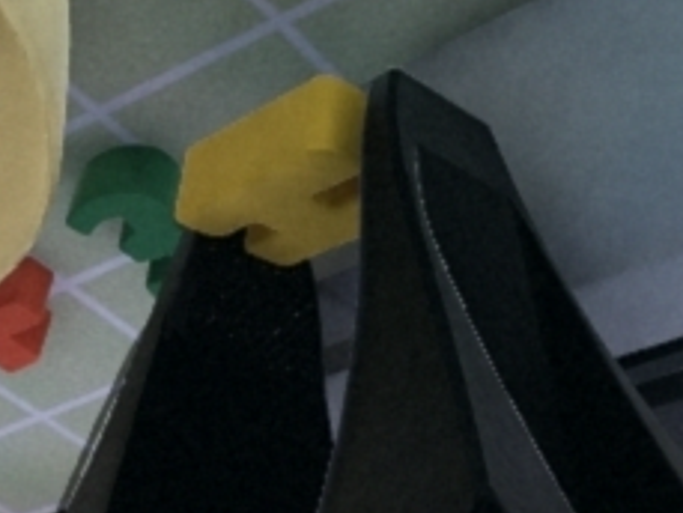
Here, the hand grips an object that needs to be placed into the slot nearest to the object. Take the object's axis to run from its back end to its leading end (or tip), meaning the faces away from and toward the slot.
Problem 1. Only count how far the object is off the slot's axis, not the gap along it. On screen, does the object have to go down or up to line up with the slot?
Down
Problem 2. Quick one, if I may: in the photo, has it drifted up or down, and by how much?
Up, 6 mm
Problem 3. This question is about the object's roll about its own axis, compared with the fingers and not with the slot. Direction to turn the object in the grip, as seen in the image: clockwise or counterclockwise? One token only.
counterclockwise
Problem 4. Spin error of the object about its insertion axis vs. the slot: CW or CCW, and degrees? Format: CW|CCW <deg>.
CW 7
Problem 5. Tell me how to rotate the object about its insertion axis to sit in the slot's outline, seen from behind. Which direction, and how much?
Counterclockwise, 7 degrees
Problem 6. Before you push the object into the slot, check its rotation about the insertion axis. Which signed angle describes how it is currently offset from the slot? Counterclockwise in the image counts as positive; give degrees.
-7°
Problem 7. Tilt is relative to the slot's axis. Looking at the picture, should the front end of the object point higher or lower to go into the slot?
lower
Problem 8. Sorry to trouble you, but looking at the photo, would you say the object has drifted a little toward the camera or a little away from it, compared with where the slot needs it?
toward
